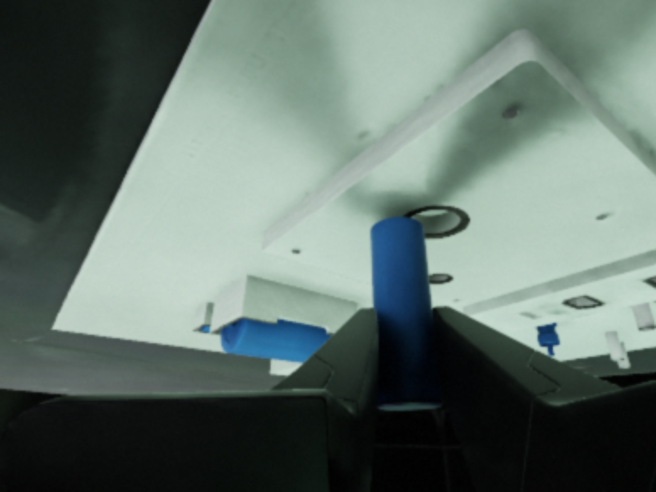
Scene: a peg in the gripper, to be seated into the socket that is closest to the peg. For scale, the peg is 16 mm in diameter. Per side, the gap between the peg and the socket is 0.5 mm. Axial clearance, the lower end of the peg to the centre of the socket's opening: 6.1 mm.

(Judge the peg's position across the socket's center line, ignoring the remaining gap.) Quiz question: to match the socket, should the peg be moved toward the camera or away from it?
Away from it

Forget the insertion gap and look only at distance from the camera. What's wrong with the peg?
Too close to the camera.

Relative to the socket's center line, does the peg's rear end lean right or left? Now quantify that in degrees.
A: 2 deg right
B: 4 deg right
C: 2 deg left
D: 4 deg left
A

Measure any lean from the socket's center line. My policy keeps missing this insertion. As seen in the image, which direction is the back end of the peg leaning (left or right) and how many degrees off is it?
Right, 2 degrees

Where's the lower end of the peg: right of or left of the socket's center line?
Left
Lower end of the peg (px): (396, 229)
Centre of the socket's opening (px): (433, 223)
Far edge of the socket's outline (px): (433, 235)
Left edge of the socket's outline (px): (406, 225)
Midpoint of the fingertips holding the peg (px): (397, 326)
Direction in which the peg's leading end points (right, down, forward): [-0.02, -0.89, 0.45]
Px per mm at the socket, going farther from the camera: 1.5
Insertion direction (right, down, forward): [0.00, -0.89, 0.45]
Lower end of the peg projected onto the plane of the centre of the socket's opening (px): (396, 211)
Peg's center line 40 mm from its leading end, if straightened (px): (402, 368)
